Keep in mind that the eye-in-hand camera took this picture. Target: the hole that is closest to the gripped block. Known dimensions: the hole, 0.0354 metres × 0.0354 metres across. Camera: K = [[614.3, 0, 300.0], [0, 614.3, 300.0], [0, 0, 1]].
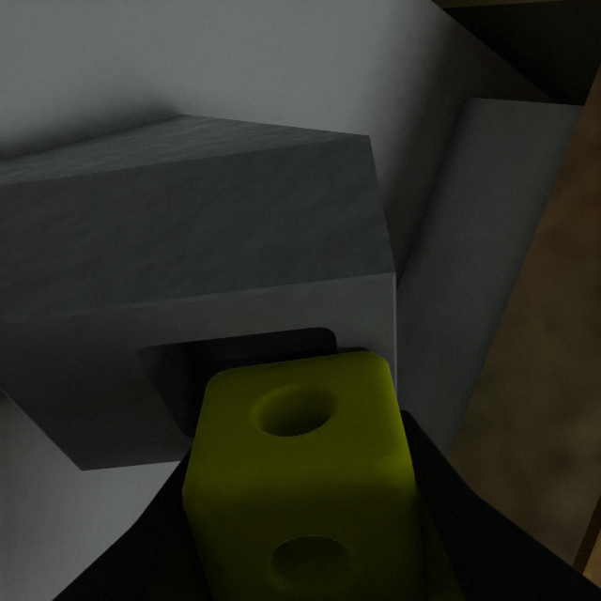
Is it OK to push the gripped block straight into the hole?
No. Tilt the gripped block's back end 3° right and 24° farther from the camera, pivoting on its leading end. Move the gripped block 10.9 mm left and 4.1 mm closer to the camera. Then push it straight in.

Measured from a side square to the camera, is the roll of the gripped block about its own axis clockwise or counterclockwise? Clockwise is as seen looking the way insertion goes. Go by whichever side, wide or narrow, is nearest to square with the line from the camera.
Counterclockwise

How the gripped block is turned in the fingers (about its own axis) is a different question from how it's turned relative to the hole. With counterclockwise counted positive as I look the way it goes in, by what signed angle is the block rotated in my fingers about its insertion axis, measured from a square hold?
2°

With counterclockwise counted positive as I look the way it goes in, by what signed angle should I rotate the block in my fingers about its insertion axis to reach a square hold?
-2°

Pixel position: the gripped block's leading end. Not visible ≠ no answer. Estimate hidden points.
(308, 425)

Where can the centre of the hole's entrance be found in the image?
(250, 389)

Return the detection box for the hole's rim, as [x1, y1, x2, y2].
[131, 325, 348, 439]

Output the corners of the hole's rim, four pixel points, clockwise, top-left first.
(131, 348), (333, 325), (348, 423), (186, 439)

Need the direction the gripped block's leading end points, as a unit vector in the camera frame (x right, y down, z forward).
[0.00, -0.45, 0.89]

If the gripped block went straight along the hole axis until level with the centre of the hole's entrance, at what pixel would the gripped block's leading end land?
(306, 398)

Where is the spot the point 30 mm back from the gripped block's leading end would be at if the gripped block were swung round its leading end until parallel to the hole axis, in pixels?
(318, 591)

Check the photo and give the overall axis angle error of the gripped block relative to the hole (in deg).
24°
